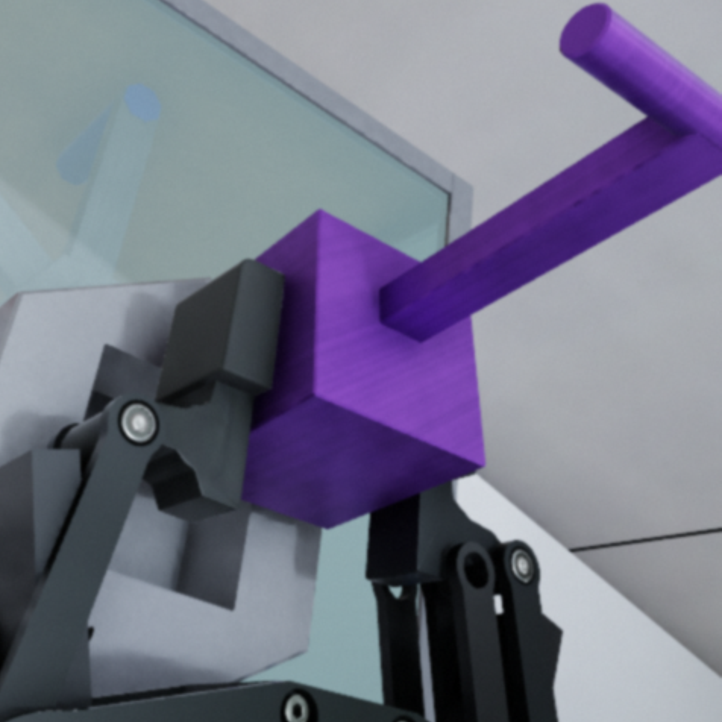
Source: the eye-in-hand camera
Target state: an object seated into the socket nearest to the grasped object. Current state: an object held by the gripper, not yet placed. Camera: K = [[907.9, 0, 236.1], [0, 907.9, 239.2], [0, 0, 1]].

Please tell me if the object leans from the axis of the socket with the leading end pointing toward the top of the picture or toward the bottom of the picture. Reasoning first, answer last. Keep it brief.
Leading end at (258, 416)
50 mm back along its center line: (488, 283)
If it were straight, that would be at (497, 327)
The difference has a component of 45.8 px toward the top of the picture
At about 8.05 px/mm, that's 45.8 / 8.05 = 5.7 mm
Its rear end leans asin(5.7 / 50) = 7° that way, so its leading end points toward the bottom of the picture
So: Down

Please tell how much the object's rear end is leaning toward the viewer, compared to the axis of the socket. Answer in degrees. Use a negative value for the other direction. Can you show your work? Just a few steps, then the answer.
If it were straight, the object would be seen about 39° from end-on
It's seen about 42° from end-on
Its rear end leans 42 - 39 = 3° away from the viewer, so its leading end points toward the viewer
So: -3

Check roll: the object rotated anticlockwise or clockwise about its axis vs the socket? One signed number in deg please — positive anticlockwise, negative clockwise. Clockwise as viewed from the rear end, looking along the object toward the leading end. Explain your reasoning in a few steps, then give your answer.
Across its leading end, its midline runs from (252, 504) to (263, 338)
Matched to the socket, that would run from (250, 503) to (266, 339)
So it's rolled about 2° anticlockwise
So: 2

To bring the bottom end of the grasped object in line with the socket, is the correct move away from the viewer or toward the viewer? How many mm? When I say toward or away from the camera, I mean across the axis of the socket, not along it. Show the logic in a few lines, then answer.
Leading end at (258, 416), socket at (168, 475)
Gap along the axis ≈ 3.6 mm
Pushed straight in, it lands at (246, 421)
Its miss has a component of 90.4 px away from the viewer
Scale that way ≈ 5.08 px/mm
Offset = 90.4 / 5.08 = 17.8 mm
So: Toward, 17.8 mm
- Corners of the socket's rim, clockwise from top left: (104, 342), (265, 415), (234, 611), (47, 549)
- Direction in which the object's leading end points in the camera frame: [-0.57, 0.47, 0.67]
